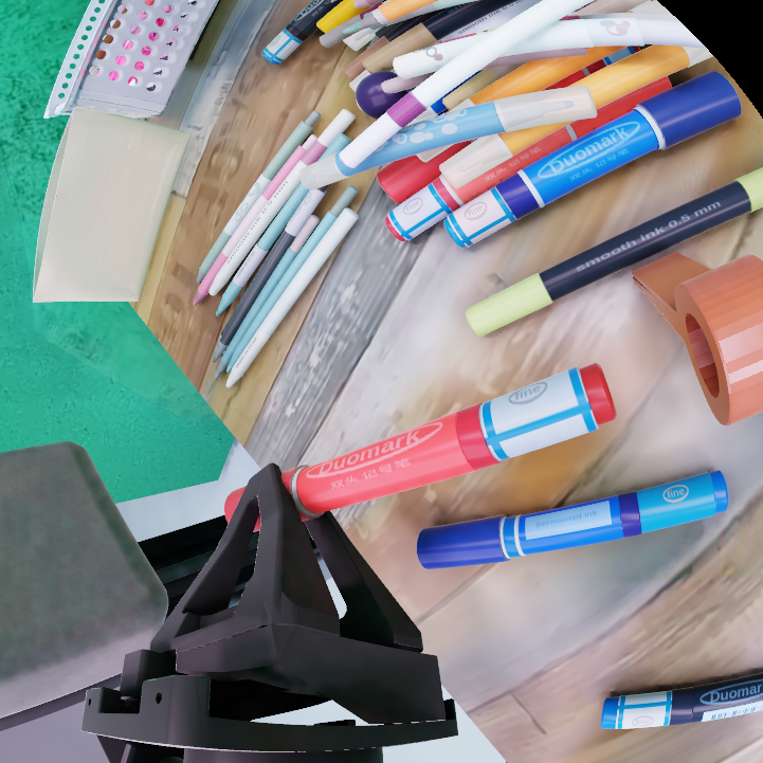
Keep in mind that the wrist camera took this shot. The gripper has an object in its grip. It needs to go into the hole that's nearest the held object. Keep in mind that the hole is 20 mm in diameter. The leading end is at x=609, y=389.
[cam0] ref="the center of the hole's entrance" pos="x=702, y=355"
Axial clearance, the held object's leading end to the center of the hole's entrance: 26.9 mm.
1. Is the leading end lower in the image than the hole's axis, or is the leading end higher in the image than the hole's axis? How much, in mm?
0.5 mm higher

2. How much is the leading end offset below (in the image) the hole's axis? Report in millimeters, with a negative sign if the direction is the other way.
-0.5

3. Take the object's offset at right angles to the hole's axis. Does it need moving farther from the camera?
Yes.

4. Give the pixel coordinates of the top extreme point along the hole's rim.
x=686, y=313

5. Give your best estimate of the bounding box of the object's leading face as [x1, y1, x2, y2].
[598, 360, 618, 418]

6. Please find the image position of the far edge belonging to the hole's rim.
x=695, y=358

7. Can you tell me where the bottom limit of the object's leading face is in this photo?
x=618, y=418

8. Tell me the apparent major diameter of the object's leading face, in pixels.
61

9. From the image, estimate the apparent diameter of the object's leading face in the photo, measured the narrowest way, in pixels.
1

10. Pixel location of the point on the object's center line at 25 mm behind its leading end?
x=519, y=422

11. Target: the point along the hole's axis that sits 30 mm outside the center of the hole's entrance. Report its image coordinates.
x=599, y=395

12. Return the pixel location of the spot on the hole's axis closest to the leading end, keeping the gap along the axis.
x=610, y=391

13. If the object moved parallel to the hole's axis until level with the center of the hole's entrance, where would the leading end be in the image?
x=704, y=351

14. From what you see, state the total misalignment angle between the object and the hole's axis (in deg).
0
